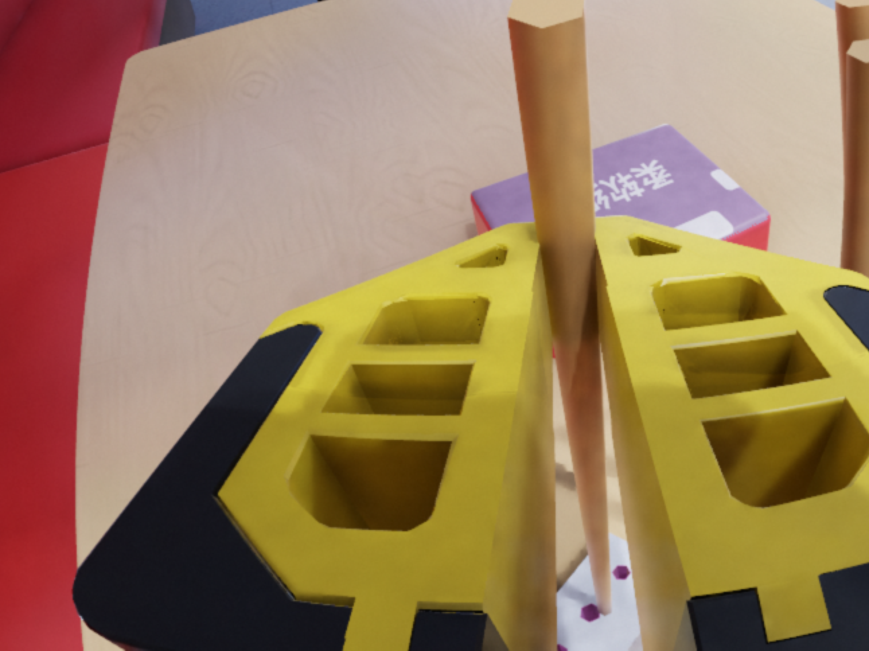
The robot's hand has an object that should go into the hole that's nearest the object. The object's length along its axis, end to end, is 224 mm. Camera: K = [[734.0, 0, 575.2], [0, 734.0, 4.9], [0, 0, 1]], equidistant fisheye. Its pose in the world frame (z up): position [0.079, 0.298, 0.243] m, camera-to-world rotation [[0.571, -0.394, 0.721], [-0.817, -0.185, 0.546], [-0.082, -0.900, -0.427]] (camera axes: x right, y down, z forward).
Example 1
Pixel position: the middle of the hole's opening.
(590, 612)
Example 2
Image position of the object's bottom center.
(605, 609)
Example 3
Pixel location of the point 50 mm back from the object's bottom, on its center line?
(601, 572)
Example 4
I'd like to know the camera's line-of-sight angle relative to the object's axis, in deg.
13 deg
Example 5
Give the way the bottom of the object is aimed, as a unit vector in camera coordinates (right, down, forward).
[0.05, 0.86, 0.50]
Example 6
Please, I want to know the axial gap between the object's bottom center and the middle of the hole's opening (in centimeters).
0.08 cm
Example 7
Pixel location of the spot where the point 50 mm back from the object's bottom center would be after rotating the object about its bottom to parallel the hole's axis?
(595, 559)
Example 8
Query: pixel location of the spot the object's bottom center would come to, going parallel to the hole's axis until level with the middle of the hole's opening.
(605, 610)
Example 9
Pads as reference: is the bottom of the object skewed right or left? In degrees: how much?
0 deg
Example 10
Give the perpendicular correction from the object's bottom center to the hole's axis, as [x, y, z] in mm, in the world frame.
[-3.4, 3.5, 0.0]
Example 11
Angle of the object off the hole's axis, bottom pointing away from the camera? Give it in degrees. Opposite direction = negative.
5
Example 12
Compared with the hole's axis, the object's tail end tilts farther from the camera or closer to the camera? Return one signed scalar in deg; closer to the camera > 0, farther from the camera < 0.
5
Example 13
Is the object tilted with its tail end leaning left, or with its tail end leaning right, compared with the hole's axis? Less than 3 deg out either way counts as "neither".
neither
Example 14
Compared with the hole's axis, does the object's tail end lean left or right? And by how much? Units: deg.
Right, 1 deg
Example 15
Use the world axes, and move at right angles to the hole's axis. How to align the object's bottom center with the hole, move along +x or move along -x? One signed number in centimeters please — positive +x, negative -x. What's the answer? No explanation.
-0.34
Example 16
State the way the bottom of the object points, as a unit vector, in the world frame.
[0.05, 0.07, -1.00]
